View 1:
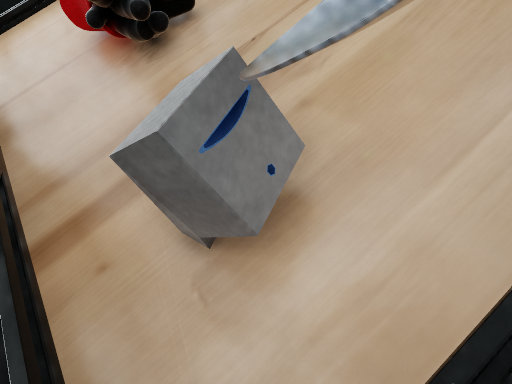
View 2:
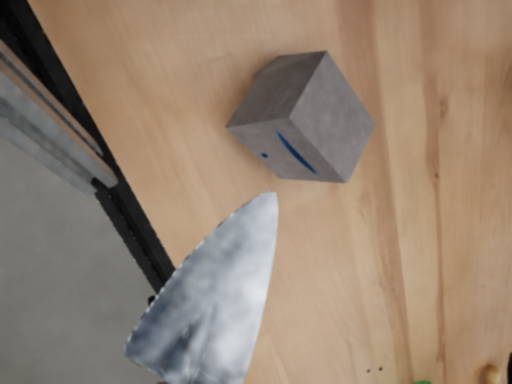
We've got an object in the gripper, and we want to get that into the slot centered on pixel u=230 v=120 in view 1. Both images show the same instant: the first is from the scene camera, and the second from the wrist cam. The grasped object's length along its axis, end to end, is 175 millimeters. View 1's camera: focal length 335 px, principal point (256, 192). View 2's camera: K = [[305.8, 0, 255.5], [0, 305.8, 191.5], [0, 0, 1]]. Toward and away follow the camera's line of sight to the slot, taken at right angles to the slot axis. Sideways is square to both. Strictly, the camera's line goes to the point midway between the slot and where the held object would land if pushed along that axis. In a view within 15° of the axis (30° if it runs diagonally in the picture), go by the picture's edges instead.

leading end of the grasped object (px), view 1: (241, 73)
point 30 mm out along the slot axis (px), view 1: (295, 92)
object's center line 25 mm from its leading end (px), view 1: (320, 25)
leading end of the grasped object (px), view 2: (274, 192)
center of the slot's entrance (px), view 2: (295, 154)
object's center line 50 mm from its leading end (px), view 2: (211, 308)
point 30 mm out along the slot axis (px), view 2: (267, 206)
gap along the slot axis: 2.86 cm
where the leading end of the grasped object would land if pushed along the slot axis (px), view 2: (304, 137)
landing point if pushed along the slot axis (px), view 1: (182, 107)

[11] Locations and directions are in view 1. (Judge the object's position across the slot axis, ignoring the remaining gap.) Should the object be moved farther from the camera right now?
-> Yes

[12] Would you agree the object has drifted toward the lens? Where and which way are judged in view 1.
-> Yes

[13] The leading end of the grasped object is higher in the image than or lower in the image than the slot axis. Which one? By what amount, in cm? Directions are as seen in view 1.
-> higher, 1.05 cm

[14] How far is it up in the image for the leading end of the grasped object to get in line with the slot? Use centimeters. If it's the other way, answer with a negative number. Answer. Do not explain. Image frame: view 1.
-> -1.05

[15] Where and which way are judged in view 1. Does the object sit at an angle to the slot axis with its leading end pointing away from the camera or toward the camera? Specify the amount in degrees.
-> away, 2°

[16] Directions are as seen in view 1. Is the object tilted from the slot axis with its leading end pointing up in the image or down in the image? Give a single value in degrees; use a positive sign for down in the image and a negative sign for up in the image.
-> +1
